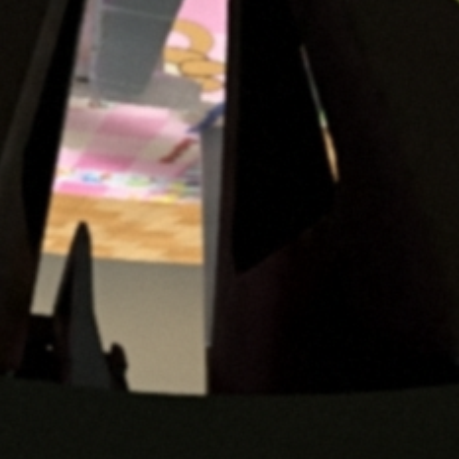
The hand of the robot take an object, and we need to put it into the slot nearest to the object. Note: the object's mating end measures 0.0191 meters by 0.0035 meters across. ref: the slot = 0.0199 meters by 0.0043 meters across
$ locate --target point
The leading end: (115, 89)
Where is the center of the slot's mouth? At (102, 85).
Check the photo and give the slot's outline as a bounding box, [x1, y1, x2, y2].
[73, 75, 131, 95]

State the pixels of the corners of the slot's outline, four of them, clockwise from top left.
(74, 75), (131, 83), (129, 95), (73, 87)

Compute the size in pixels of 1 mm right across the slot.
2.9

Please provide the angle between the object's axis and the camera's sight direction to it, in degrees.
14°

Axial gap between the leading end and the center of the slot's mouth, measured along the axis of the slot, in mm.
Hard to tell when looking along the axis: roughly 0 to 14 mm. A side view would settle it.

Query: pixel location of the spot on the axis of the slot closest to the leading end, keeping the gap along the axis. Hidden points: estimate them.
(103, 86)

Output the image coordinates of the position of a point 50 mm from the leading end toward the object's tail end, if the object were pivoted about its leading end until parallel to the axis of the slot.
(152, 107)

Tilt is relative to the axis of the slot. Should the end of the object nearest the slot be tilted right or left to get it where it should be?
left

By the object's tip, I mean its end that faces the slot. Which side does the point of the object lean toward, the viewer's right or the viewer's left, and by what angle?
The viewer's right, 8°

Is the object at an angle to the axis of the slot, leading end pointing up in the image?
No

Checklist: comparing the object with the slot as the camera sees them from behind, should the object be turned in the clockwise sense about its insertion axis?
No

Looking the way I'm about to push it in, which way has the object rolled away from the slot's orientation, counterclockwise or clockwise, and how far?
Clockwise, 5°.

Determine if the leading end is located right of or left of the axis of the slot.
Right

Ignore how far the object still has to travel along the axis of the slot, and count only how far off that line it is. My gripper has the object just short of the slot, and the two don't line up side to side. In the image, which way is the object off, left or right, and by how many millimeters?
Right, 4 mm
